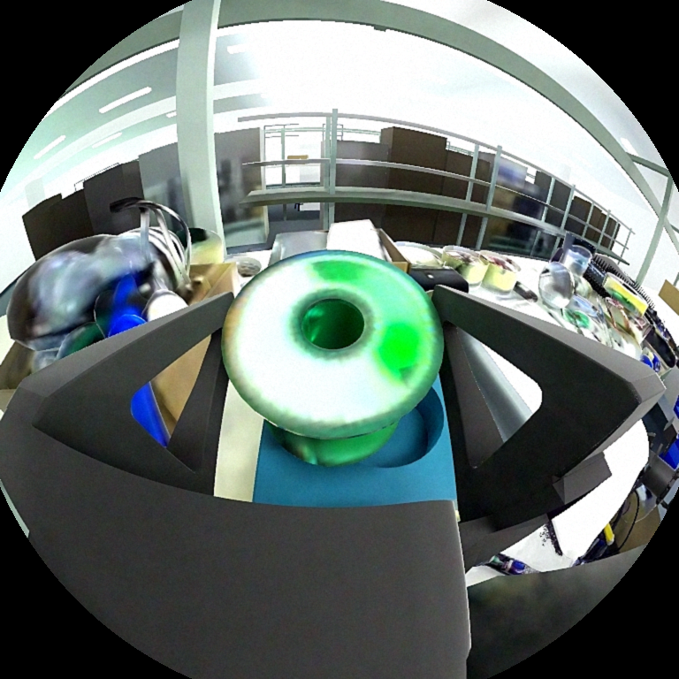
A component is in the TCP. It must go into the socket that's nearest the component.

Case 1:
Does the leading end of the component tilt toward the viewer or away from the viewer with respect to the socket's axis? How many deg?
16.1° away
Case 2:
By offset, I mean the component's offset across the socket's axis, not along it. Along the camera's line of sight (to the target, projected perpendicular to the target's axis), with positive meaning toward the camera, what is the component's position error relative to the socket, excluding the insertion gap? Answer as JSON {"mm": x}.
{"mm": 7.2}
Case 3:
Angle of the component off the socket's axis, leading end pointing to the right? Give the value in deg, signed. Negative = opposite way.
-2.5
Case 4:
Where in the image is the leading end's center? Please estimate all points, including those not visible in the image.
(332, 396)
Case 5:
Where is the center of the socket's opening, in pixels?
(382, 407)
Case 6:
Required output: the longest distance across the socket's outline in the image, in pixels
127
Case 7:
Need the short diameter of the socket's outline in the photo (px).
105
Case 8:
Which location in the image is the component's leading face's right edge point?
(401, 407)
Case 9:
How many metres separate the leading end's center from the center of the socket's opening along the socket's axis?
0.0130 m
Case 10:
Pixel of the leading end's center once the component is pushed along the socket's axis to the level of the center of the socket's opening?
(331, 408)
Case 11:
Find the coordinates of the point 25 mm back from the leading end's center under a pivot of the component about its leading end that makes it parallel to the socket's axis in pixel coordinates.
(332, 367)
